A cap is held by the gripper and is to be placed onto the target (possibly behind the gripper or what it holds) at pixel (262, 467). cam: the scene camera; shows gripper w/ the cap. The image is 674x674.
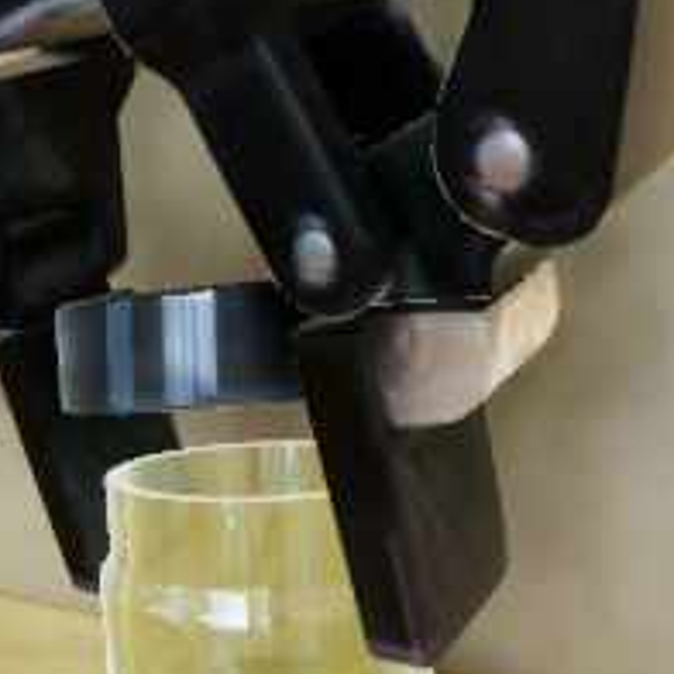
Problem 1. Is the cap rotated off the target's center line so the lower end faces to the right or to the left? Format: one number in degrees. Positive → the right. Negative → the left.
2.0
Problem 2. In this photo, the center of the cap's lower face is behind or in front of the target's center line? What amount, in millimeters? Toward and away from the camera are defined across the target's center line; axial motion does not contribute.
Hard to tell from this view: probably between 4.0 mm in front and 6.0 mm behind. I'd look again from closer, or from another side.
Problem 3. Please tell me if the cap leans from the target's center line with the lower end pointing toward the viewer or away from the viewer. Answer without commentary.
Toward
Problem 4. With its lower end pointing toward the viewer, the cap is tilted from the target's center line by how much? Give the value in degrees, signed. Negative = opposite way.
3.2
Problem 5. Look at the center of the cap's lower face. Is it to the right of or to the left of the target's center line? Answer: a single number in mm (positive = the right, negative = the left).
-1.4
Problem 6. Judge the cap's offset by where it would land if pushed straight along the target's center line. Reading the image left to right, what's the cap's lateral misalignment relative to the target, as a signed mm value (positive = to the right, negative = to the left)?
-1.4 mm
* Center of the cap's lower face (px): (247, 394)
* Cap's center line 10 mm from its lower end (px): (241, 311)
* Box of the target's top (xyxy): [103, 441, 417, 501]
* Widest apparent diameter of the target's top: 313 px
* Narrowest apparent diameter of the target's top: 58 px
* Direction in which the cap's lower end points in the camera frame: [0.07, 0.99, 0.08]
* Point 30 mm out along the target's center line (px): (251, 220)
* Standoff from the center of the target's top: 9.2 mm
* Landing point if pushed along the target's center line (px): (250, 470)
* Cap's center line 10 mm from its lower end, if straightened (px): (243, 310)
